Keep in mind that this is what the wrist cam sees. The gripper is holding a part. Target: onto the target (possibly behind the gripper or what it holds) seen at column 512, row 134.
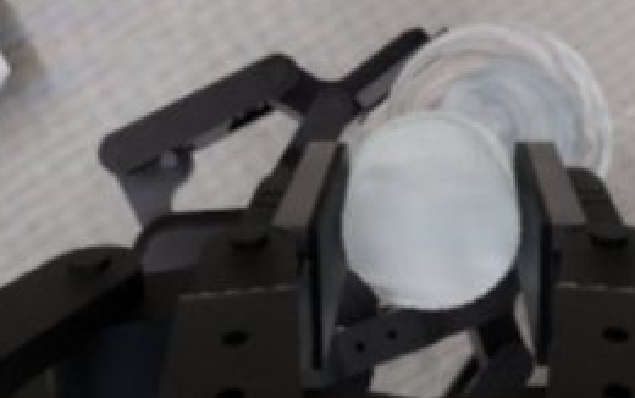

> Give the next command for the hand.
Tilt the part's rear end 25 degrees up in the image, pivoting on its leading end. Shift the part 1.60 cm right and 0.98 cm up in the image. Then push it straight on.
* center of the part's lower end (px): x=431, y=188
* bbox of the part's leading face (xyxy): [348, 110, 515, 262]
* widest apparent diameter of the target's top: 128 px
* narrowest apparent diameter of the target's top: 125 px
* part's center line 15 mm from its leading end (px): x=430, y=231
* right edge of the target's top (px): x=576, y=134
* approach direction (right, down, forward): [-0.03, 0.13, 0.99]
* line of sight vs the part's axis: 28 degrees
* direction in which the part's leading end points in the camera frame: [0.00, -0.29, 0.96]
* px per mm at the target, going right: 5.0
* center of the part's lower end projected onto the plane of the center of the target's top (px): x=431, y=184
